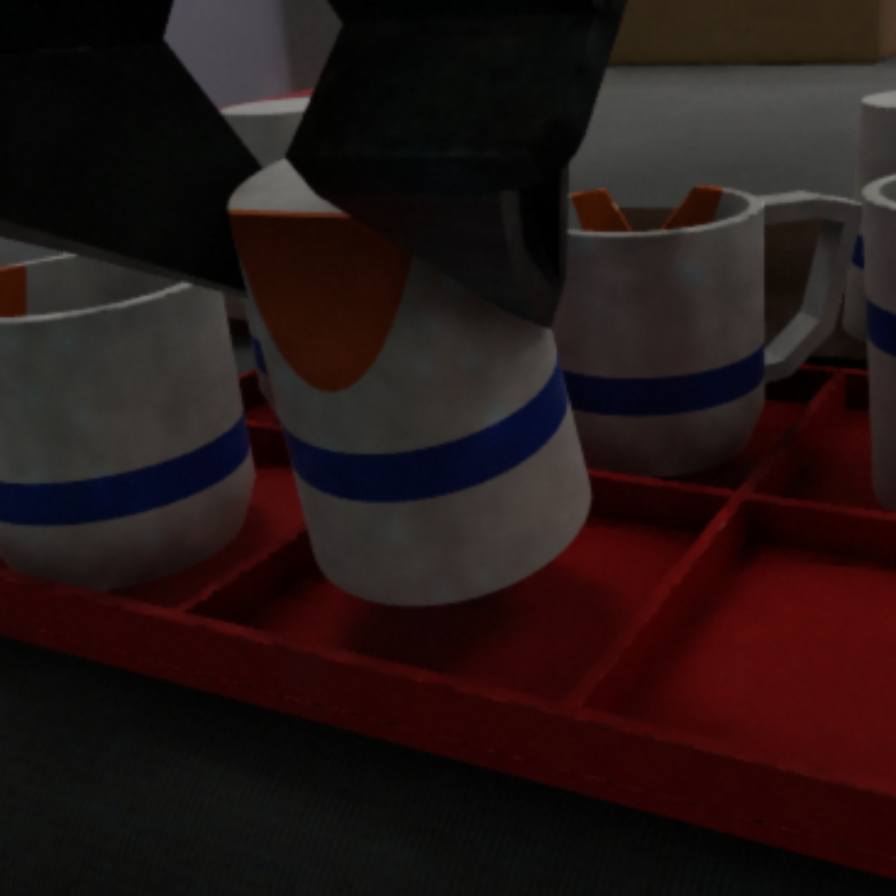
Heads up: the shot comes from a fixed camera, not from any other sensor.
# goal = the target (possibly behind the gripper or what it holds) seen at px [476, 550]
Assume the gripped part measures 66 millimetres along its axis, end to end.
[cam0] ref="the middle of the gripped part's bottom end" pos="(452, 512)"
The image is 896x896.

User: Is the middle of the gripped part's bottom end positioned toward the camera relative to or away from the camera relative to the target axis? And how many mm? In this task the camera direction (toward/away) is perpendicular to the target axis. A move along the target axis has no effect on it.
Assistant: Toward, 1.3 mm

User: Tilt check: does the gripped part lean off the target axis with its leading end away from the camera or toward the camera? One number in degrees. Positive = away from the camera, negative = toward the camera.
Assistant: +10

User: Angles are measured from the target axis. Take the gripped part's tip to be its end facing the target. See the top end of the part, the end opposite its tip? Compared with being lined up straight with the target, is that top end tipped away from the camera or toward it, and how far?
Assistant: Toward the camera, 10 degrees.

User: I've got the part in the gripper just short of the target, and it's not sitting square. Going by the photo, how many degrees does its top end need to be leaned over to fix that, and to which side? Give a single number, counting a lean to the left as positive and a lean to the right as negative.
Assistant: -6°

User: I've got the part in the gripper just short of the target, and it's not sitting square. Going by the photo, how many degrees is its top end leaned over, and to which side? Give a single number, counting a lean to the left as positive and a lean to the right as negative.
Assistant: 6°

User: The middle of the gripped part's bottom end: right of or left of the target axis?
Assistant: Left
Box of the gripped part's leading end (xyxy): [313, 434, 591, 606]
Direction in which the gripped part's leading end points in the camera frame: [0.13, 0.84, 0.53]
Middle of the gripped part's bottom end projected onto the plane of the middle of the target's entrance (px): (457, 555)
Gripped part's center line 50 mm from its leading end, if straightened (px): (422, 248)
